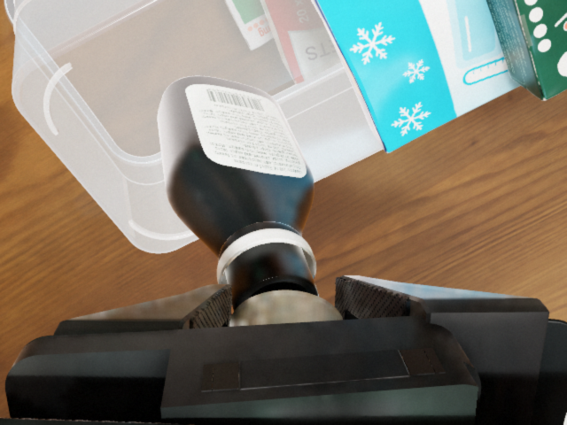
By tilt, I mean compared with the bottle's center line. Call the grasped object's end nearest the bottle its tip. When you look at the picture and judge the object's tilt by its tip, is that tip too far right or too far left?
The tip is too far right.
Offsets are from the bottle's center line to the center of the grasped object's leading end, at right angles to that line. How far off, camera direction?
5 mm too close to the camera.
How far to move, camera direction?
5 mm away from the camera.
